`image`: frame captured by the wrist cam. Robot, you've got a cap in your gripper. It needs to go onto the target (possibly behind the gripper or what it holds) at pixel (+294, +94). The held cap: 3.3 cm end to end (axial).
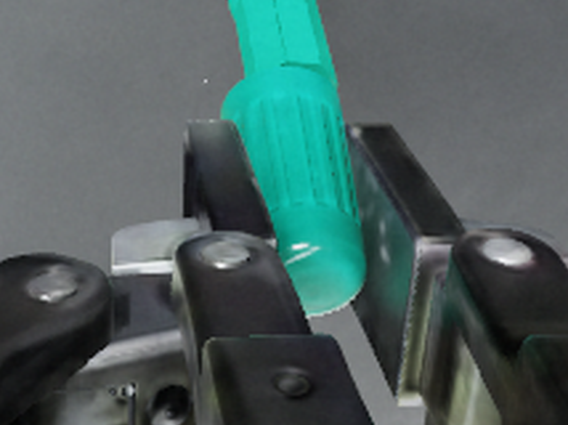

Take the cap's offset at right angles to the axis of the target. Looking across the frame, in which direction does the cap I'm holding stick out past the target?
To the left.

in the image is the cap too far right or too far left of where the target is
too far left

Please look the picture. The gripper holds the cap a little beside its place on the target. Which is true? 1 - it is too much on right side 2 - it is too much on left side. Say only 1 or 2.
2

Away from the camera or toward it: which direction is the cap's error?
Toward the camera.
